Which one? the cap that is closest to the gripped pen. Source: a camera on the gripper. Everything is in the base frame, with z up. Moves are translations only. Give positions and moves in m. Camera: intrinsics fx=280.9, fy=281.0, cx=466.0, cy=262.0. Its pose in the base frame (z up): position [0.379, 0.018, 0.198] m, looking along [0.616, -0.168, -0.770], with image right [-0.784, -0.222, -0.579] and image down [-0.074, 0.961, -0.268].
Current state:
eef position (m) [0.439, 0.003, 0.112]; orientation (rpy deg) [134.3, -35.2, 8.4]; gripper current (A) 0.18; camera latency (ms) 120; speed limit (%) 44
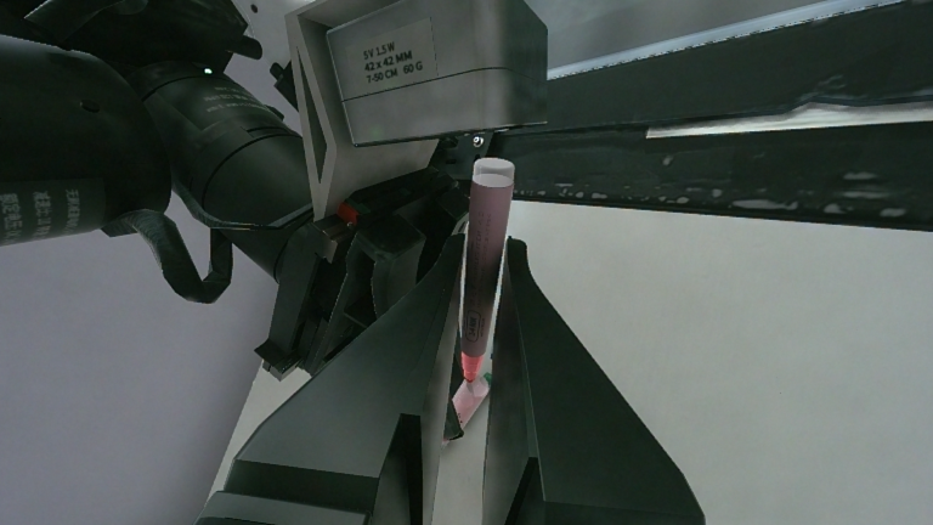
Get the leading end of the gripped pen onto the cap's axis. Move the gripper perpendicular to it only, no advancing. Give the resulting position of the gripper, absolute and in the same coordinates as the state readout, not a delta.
[0.436, 0.003, 0.109]
